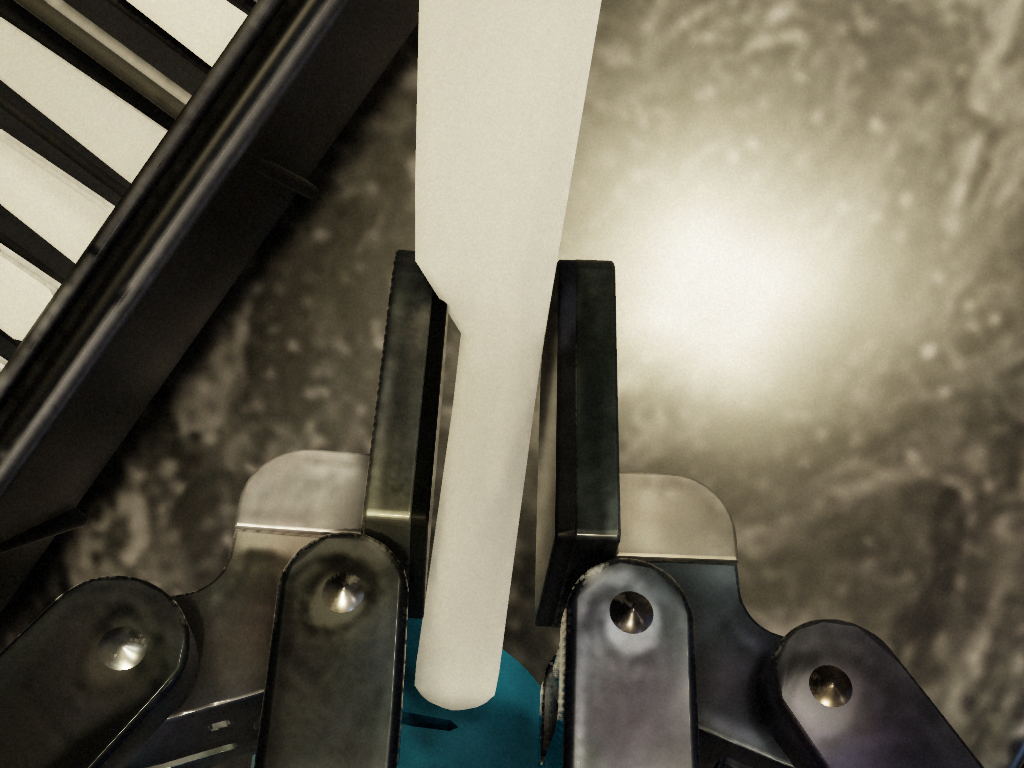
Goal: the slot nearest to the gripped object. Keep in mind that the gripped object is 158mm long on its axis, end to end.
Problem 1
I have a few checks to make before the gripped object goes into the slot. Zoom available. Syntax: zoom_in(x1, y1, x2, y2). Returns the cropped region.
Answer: zoom_in(250, 438, 580, 768)
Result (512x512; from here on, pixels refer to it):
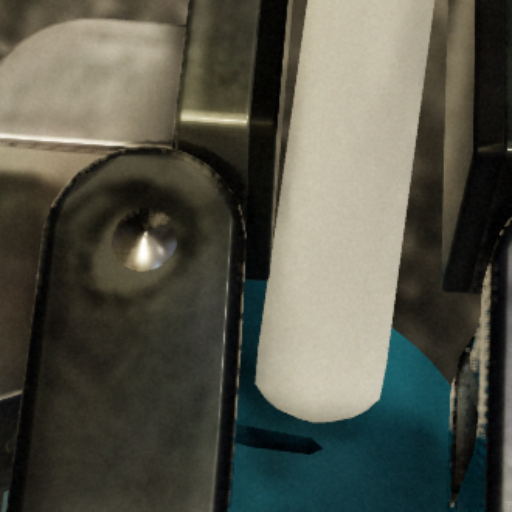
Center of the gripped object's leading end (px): (315, 416)
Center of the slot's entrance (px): (256, 437)
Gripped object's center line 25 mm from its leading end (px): (328, 274)
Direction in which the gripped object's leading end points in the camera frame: [-0.08, 0.72, 0.69]
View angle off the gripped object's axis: 30 degrees
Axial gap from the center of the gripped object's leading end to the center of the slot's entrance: 0.001 m
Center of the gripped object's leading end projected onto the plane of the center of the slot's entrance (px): (313, 423)
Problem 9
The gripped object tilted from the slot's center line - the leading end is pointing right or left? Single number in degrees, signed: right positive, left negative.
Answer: 6
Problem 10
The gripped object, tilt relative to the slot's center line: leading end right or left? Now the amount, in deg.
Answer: 6 degrees right
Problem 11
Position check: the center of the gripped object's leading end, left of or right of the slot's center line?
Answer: Right
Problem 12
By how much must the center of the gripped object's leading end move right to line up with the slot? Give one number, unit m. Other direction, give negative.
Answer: -0.005
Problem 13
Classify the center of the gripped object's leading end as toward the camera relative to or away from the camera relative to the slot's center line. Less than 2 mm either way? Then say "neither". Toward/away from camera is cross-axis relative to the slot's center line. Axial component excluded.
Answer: Away
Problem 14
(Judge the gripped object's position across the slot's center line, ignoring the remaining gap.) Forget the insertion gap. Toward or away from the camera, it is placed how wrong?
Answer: Too far away from the camera
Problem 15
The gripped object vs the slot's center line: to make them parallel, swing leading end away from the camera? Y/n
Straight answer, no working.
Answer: No
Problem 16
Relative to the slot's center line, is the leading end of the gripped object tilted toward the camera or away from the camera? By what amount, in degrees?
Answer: 14 degrees away
